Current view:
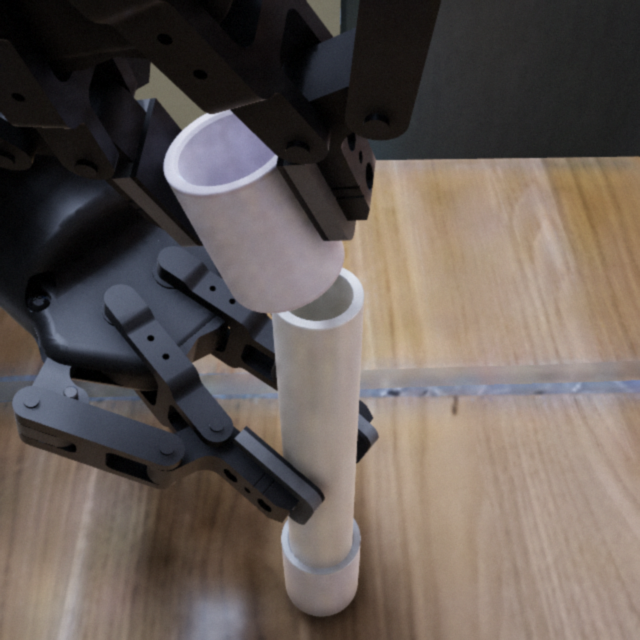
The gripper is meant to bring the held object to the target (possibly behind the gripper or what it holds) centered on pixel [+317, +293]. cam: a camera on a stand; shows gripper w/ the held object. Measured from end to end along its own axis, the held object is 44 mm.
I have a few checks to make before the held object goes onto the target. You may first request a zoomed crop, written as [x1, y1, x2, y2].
[170, 80, 460, 370]
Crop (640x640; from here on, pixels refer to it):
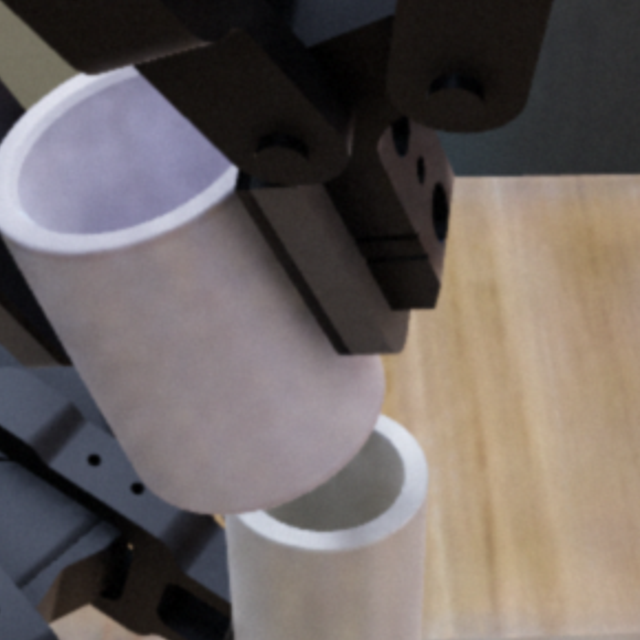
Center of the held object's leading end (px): [256, 411]
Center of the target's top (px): [325, 471]
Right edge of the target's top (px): [429, 468]
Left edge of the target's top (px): [221, 474]
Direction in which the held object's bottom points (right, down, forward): [0.28, 0.61, 0.74]
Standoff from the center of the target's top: 9.1 mm
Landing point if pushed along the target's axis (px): [259, 462]
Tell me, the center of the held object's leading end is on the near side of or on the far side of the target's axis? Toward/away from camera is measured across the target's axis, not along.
Far side
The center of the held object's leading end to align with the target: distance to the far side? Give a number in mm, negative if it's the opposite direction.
-2.0
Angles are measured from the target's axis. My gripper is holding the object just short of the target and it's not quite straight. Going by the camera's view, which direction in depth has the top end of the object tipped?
Toward the camera
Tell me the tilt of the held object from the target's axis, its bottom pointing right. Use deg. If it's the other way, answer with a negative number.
16
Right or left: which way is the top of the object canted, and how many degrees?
Left, 16 degrees
